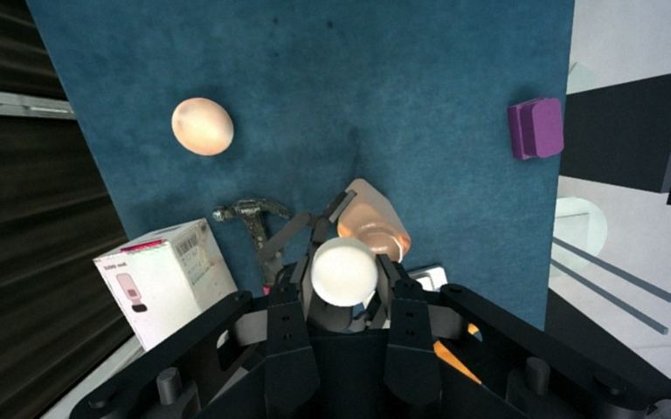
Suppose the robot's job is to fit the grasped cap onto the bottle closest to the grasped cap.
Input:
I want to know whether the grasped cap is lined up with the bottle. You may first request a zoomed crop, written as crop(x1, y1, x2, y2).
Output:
crop(250, 140, 450, 340)
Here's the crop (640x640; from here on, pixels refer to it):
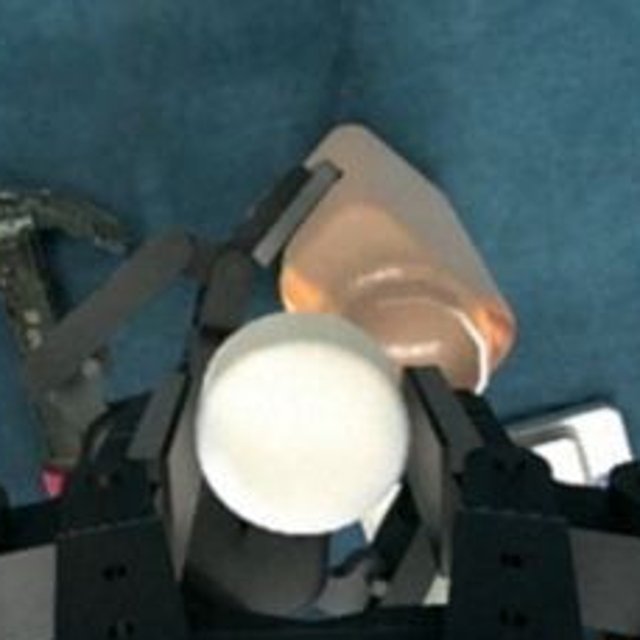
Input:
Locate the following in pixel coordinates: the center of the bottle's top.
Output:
[409, 367]
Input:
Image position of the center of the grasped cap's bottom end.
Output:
[301, 402]
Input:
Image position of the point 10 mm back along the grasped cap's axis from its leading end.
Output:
[302, 428]
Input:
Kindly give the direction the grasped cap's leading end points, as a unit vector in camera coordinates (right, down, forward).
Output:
[0.01, -0.27, 0.96]
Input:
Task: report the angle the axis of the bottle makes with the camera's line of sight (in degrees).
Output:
27
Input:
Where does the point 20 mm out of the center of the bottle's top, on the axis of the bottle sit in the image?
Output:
[419, 413]
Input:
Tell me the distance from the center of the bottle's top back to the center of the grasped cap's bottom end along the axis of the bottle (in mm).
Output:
19.7
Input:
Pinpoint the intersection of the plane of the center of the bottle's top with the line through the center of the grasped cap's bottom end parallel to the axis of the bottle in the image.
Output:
[303, 359]
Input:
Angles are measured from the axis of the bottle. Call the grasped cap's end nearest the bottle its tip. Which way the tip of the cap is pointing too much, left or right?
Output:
It points too much to the left.
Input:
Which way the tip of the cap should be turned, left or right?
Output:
It should be turned to the right.
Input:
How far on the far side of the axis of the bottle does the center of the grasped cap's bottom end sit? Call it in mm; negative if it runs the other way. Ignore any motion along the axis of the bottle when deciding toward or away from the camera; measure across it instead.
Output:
-3.8
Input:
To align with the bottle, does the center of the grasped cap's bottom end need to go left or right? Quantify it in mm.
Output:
23.8 mm right
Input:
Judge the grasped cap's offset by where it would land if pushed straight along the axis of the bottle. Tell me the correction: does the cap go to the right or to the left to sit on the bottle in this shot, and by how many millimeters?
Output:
To the right, 23.8 millimeters
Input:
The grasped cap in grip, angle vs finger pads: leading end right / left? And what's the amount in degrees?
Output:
0°
